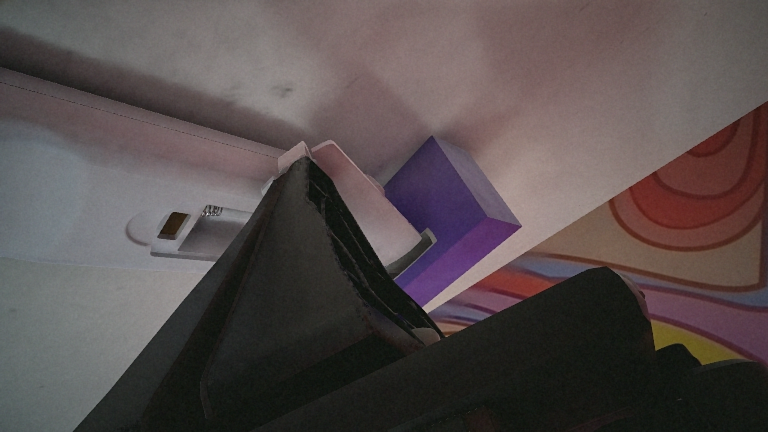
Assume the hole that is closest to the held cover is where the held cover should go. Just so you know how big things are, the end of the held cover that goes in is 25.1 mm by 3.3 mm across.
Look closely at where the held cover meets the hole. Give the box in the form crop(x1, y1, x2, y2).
crop(190, 120, 470, 400)
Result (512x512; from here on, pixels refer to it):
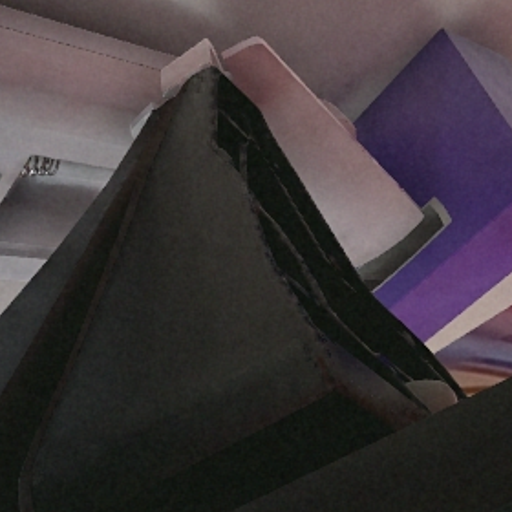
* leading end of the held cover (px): (378, 250)
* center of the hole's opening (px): (393, 254)
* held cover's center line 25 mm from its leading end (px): (316, 194)
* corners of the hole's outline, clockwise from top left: (346, 280), (431, 201), (445, 226), (358, 304)
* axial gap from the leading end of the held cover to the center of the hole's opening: 5 mm
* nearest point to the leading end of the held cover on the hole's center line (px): (378, 253)
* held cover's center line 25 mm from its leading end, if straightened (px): (289, 240)
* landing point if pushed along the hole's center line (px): (394, 251)

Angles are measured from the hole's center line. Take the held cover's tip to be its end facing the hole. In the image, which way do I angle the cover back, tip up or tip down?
Tip up

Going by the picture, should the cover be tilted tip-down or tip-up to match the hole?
tip-up

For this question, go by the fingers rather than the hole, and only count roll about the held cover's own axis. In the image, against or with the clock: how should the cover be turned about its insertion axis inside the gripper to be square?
with the clock

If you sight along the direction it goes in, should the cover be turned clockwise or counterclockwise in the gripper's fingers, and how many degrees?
Clockwise, 3 degrees

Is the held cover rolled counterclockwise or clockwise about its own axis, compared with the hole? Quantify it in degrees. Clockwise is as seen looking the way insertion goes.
1 degree counterclockwise

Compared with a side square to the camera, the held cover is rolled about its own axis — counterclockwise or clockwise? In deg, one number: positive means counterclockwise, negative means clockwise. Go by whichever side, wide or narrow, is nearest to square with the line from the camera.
-21

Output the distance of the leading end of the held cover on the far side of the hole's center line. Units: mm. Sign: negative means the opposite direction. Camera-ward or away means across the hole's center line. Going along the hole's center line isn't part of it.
0

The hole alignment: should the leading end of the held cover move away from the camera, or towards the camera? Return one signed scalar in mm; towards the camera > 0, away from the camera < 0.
0

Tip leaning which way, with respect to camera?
Away from the camera.

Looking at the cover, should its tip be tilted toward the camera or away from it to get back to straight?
toward
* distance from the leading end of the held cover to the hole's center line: 1 mm
